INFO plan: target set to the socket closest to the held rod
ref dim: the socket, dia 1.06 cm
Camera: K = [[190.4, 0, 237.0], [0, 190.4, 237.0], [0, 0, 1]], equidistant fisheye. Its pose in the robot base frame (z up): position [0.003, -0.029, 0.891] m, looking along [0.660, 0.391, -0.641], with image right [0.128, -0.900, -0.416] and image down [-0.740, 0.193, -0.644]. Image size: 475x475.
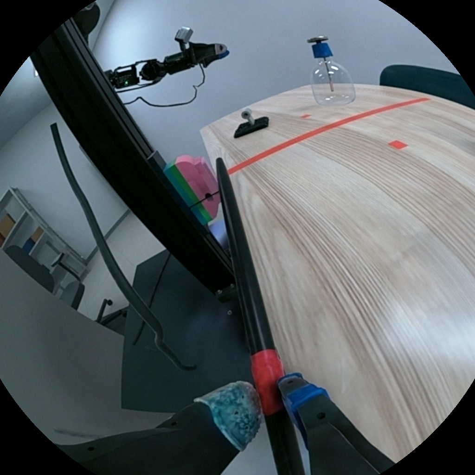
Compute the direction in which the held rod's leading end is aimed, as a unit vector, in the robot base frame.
[0.95, 0.26, 0.16]

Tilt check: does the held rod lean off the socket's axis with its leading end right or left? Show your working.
Leading end at (219, 159)
50 mm back along its center line: (225, 186)
If it were straight, that would be at (204, 186)
The difference has a component of 19.9 px right
At about 1.19 px/mm, that's 19.9 / 1.19 = 16.7 mm
Its back end leans asin(16.7 / 50) = 20° that way, so its leading end points left
Final answer: Left

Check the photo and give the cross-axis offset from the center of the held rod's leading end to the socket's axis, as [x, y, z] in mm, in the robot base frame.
[0.3, 6.6, -3.9]

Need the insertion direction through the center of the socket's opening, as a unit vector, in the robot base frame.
[1.00, -0.04, 0.00]

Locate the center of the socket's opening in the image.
(245, 115)

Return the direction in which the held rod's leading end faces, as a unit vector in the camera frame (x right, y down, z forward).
[-0.17, -0.76, 0.63]

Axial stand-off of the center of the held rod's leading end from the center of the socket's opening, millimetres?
Hard to tell from nearly end-on: about 230 to 274 mm. A side view would help.

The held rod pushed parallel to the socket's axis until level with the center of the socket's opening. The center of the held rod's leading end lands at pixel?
(247, 112)
